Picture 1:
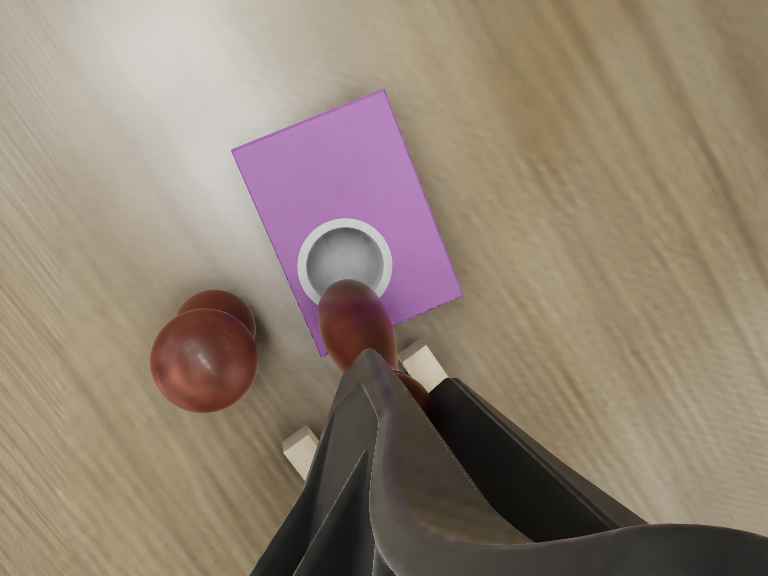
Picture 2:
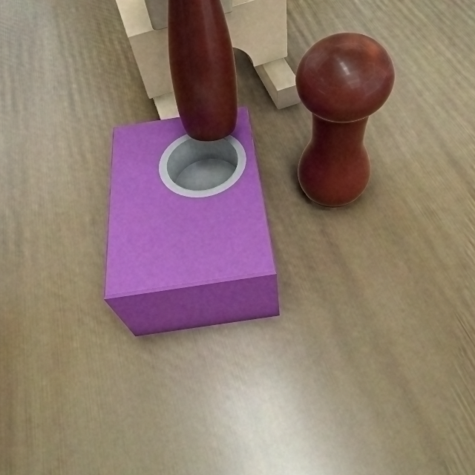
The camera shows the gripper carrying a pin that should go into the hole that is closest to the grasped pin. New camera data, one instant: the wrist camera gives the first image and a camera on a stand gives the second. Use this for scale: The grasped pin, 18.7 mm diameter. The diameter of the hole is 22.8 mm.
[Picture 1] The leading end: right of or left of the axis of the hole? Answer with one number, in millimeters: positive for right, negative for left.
-0.1
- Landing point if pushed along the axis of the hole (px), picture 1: (345, 302)
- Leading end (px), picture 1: (347, 305)
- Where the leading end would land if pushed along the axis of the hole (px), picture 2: (212, 137)
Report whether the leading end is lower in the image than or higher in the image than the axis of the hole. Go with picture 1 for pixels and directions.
Lower
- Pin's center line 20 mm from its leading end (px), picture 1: (357, 332)
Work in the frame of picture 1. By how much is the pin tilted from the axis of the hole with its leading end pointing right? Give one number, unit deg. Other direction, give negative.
-1
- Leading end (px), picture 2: (210, 127)
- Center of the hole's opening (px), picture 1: (345, 266)
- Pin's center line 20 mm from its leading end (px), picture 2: (202, 67)
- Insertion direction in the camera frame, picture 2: [0.11, 0.53, 0.84]
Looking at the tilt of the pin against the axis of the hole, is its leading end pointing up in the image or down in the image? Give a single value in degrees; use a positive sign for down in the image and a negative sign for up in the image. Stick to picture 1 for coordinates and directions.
-11
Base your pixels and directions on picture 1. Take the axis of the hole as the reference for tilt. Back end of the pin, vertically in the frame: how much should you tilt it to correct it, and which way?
11°, up
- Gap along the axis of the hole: 4.4 mm
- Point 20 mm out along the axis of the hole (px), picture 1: (354, 274)
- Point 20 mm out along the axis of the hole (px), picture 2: (189, 113)
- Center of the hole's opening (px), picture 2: (202, 162)
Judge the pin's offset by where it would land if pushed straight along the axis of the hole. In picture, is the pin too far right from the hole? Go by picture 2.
Yes
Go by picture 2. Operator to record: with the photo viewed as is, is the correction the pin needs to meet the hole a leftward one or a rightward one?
Leftward
